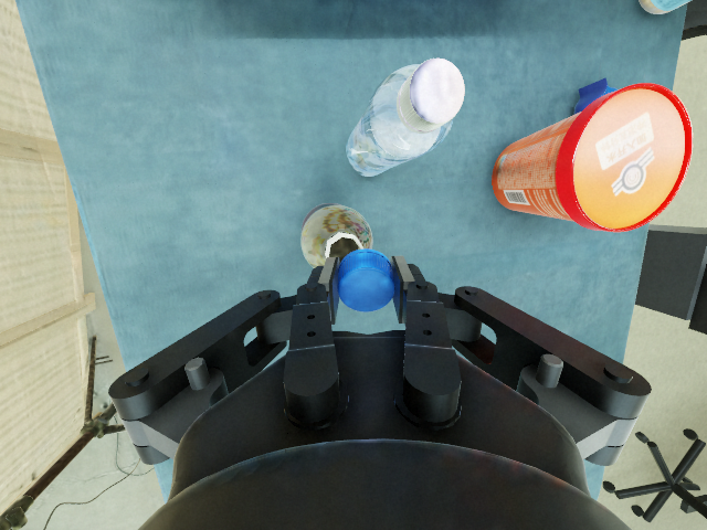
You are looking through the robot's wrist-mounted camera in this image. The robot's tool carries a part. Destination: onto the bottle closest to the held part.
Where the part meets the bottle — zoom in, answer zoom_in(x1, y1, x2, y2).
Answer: zoom_in(300, 190, 420, 310)
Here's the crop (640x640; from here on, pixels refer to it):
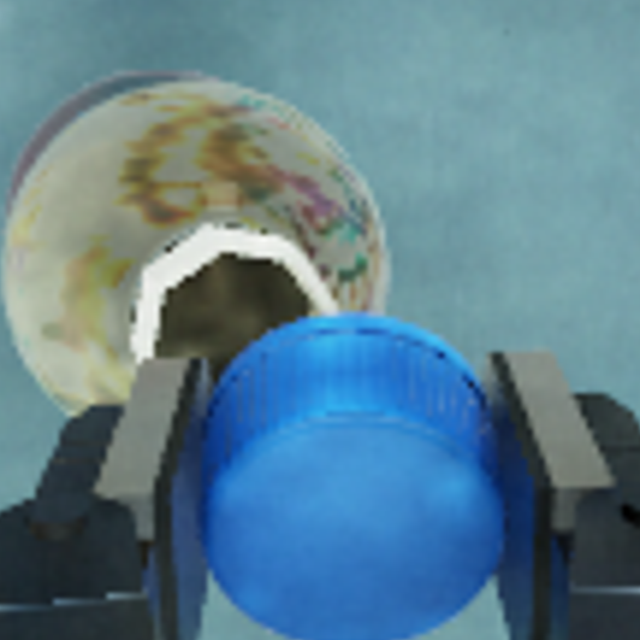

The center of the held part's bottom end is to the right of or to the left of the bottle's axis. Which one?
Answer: Right

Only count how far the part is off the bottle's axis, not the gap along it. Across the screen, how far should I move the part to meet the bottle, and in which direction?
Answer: 8.3 mm to the left

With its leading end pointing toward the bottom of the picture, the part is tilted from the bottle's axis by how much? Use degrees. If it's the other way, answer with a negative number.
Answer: -19

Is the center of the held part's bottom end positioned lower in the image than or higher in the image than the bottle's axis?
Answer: Lower

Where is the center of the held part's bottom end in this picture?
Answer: [347, 438]

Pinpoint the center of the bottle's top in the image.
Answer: [242, 340]

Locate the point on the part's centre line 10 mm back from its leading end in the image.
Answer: [350, 492]

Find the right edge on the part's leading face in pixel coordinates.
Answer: [491, 444]

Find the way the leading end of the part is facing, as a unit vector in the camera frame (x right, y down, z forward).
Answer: [0.01, -0.53, 0.85]

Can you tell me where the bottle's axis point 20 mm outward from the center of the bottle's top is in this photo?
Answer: [265, 374]

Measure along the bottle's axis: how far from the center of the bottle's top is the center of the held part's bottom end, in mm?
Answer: Can't tell exactly when looking along the axis: probably 20 to 39 mm. A side view would settle it.

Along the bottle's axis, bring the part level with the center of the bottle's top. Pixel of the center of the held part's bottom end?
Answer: [310, 391]

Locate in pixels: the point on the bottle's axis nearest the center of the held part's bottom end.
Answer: [269, 380]
